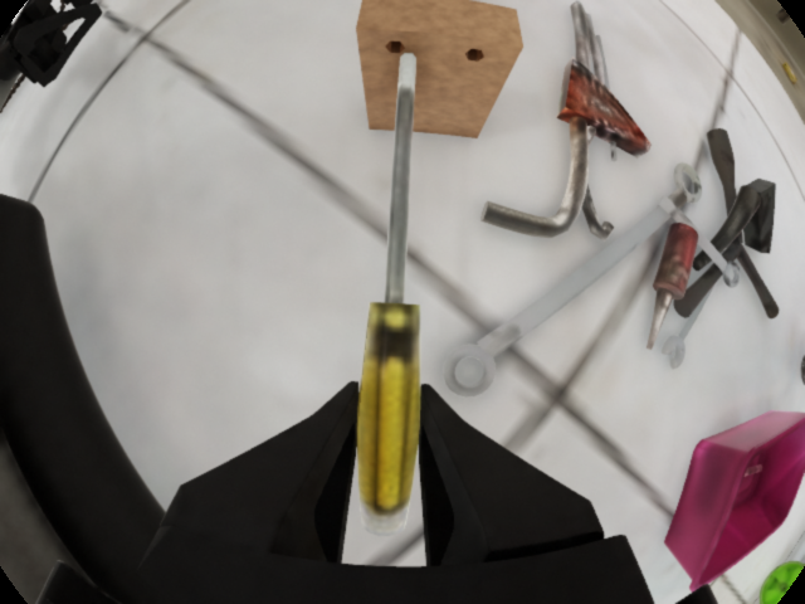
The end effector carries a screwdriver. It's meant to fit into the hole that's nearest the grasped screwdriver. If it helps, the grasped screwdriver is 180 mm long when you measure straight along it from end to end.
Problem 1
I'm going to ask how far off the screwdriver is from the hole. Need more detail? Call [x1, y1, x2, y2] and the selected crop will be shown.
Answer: [330, 0, 460, 130]
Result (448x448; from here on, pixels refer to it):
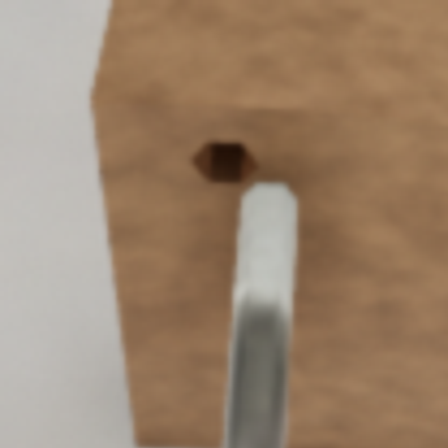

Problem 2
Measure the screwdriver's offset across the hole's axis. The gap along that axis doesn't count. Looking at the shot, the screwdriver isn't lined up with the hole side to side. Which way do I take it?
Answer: Left

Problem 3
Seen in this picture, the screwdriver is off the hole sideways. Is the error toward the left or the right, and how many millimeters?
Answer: Toward the right, 5.5 mm

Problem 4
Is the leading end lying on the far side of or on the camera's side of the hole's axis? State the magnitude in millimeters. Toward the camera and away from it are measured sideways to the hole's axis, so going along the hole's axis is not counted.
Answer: Far side, 3.6 mm

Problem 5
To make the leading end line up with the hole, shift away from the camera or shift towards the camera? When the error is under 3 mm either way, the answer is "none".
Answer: Towards

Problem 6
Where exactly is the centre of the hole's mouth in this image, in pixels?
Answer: [224, 163]

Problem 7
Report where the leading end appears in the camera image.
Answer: [269, 198]

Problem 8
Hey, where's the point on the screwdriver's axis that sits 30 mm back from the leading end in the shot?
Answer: [256, 396]

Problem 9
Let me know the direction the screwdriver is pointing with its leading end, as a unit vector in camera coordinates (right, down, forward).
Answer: [0.06, -1.00, 0.03]

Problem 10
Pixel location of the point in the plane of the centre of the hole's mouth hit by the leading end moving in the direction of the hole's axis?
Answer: [270, 186]

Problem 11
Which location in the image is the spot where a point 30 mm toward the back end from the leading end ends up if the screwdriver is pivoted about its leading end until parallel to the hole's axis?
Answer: [254, 399]

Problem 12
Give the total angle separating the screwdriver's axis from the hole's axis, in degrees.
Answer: 1.1°
